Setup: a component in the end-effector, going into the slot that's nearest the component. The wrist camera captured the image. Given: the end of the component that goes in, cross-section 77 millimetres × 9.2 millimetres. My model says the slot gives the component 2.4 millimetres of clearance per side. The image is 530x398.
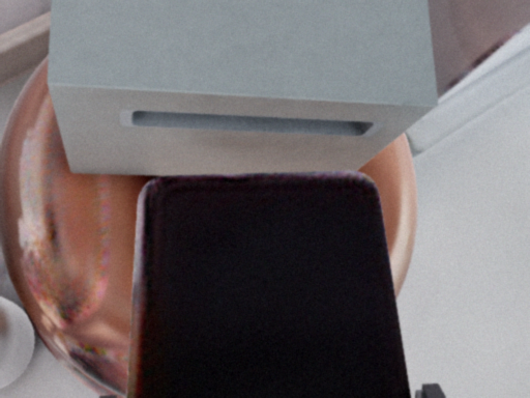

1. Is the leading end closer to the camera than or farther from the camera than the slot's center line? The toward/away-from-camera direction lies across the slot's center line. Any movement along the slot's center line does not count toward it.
Closer
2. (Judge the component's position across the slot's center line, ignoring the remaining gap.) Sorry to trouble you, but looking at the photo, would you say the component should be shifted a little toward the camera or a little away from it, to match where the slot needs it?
away
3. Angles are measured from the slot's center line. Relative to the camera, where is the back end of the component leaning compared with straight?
Toward the camera
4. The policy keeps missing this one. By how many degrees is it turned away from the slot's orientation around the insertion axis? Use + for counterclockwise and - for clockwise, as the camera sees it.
11°
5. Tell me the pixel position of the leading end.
(257, 177)
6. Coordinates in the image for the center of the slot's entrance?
(255, 124)
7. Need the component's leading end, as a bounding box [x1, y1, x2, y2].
[151, 167, 362, 187]
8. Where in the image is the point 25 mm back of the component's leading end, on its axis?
(260, 247)
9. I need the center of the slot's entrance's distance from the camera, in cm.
21.7 cm
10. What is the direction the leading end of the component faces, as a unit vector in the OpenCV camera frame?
[-0.05, -0.87, 0.48]
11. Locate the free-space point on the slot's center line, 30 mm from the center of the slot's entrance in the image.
(257, 210)
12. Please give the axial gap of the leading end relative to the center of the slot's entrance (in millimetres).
19.6
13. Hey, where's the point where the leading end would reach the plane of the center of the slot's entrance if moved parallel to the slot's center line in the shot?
(255, 121)
